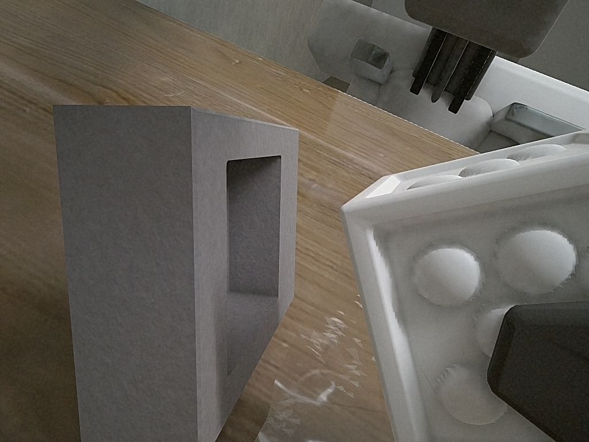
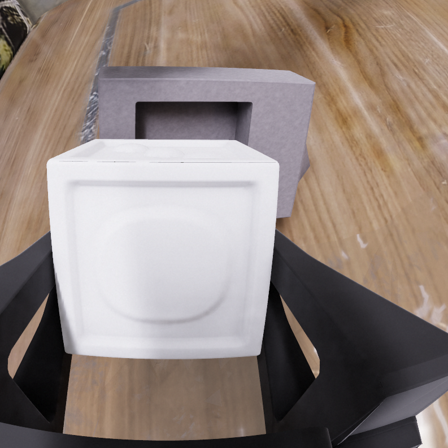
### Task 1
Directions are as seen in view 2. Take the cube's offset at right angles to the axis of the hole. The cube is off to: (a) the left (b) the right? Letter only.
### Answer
a

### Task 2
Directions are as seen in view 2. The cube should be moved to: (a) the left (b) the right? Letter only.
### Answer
b

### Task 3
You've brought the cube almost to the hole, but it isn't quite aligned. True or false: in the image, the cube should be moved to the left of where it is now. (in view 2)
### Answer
False

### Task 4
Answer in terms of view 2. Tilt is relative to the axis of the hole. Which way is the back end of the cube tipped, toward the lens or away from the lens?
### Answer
Toward the lens

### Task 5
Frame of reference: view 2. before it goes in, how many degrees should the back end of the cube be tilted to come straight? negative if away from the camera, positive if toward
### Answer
-18°

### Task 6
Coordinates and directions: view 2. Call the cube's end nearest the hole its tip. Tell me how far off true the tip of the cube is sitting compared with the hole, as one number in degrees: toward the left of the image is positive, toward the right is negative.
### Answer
-2°

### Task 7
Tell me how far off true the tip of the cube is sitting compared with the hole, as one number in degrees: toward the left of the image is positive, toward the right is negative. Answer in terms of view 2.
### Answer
-2°
